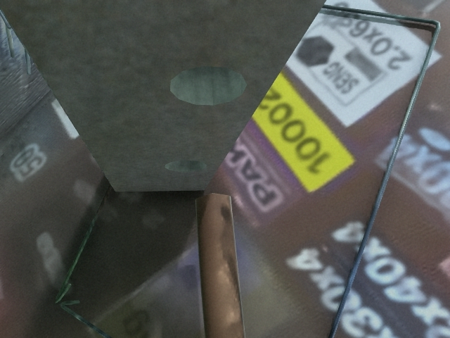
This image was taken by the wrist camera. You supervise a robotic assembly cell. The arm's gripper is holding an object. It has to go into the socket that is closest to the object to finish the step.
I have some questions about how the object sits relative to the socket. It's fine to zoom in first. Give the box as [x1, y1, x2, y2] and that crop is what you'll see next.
[110, 98, 350, 338]
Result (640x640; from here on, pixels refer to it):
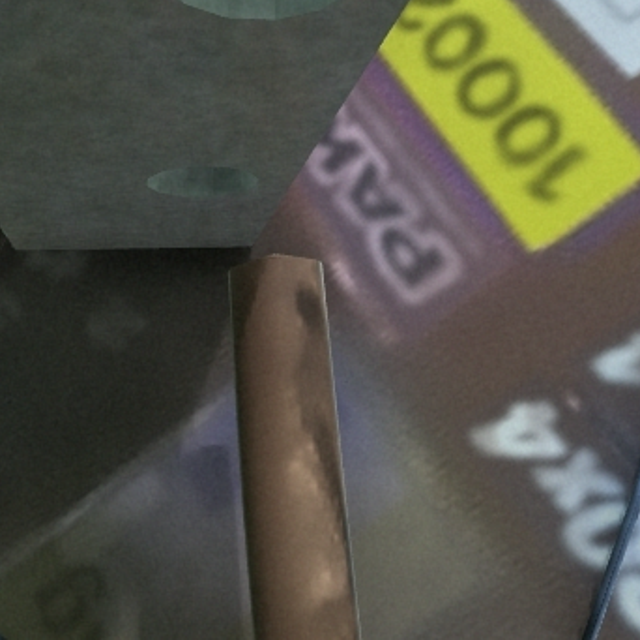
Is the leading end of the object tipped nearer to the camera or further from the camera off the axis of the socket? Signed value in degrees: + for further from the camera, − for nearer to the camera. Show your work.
If it were straight, the object would be seen about 79° from end-on
It's seen about 79° from end-on
Its back end leans 79 - 79 = 0°
Answer: 0
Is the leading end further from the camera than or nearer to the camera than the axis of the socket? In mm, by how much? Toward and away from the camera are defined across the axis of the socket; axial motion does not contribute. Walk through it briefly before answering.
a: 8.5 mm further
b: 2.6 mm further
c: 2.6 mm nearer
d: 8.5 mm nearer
Leading end at [276, 253], socket at [202, 182]
Gap along the axis ≈ 9.0 mm
Pushed straight in, it lands at [273, 195]
Its miss has a component of 15.8 px further from the camera
Scale that way ≈ 1.85 px/mm
Offset = 15.8 / 1.85 = 8.5 mm
Answer: a
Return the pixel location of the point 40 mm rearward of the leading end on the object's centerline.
[293, 540]
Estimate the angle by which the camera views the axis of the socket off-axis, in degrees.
74°
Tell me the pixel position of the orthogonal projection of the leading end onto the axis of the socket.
[204, 244]
